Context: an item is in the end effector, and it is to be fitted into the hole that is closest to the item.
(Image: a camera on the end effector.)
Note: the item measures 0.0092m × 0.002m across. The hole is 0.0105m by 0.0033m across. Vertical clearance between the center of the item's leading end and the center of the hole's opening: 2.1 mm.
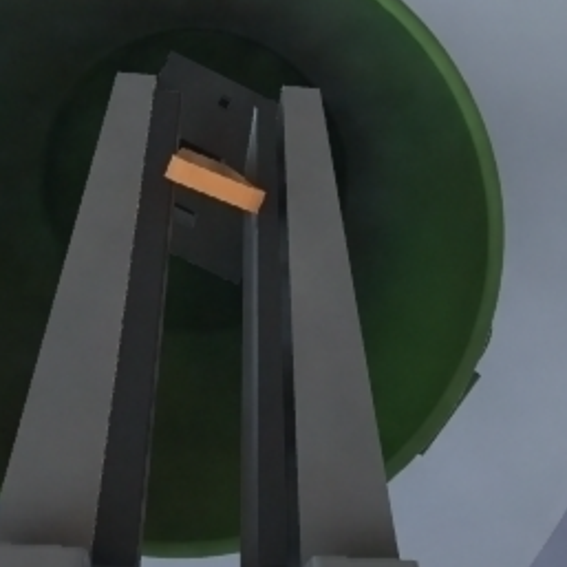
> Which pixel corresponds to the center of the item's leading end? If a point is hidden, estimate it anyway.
(202, 161)
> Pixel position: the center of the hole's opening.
(198, 156)
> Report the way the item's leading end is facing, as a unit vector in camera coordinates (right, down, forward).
[-0.06, -0.02, 1.00]
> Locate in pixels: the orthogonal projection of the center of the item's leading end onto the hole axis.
(198, 156)
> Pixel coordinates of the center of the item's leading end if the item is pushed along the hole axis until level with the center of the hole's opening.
(202, 160)
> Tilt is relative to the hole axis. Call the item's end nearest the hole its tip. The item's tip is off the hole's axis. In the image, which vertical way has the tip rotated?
Down
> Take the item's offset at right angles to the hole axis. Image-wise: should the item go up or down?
Up
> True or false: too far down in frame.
True
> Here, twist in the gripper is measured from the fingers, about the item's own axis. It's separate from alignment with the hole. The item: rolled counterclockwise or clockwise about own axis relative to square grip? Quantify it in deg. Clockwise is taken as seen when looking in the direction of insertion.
18 degrees clockwise
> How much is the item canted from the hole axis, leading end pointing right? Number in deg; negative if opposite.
-1
